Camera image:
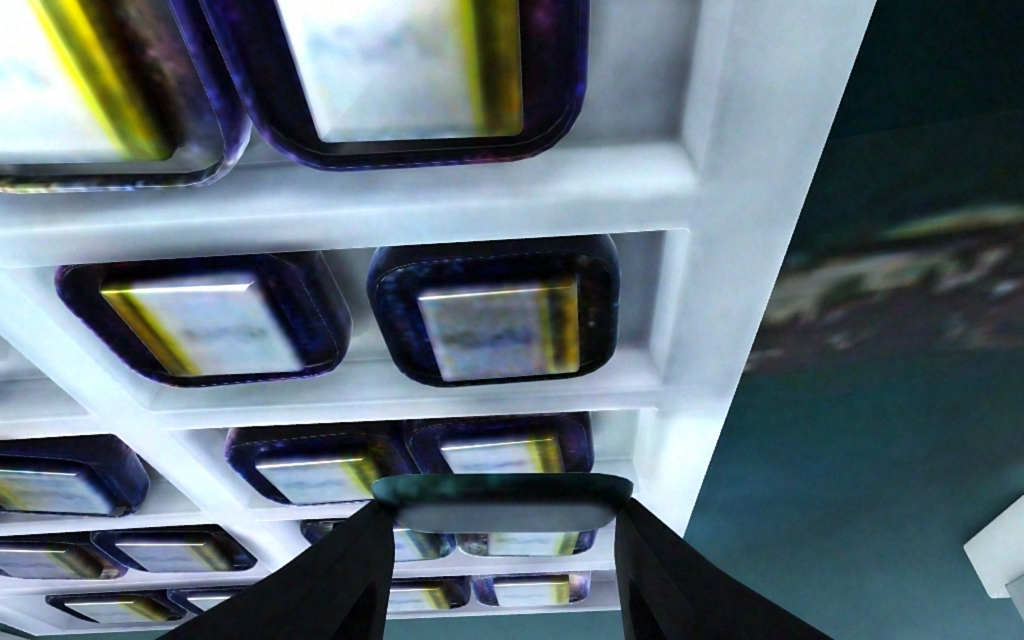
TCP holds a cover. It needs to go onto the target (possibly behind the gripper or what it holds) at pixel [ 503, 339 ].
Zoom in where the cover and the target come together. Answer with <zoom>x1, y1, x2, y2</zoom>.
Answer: <zoom>300, 210, 700, 610</zoom>
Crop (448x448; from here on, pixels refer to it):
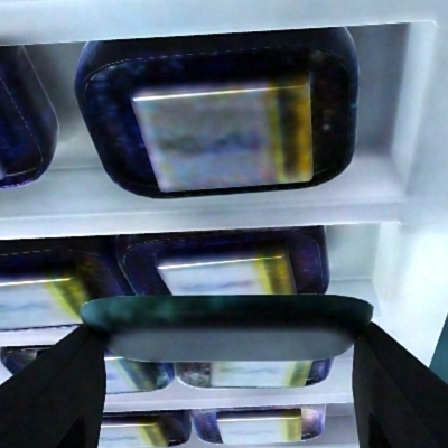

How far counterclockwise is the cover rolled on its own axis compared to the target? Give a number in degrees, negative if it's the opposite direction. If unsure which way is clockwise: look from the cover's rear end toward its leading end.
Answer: -5

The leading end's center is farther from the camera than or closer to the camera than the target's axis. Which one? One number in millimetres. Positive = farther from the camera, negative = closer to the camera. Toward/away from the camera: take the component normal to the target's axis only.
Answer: 19.2

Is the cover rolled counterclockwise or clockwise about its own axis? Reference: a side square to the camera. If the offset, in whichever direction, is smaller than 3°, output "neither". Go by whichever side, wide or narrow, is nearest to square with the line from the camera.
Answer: neither

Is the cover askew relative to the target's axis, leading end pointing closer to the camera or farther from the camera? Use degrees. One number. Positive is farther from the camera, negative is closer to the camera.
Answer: -13

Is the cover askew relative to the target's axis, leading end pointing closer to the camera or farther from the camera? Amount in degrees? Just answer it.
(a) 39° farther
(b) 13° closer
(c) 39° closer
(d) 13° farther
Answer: b

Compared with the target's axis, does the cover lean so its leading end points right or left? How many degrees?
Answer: right, 1°
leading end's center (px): (228, 322)
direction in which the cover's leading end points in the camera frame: [-0.01, -0.88, 0.48]
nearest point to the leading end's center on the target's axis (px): (229, 265)
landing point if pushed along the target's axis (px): (227, 208)
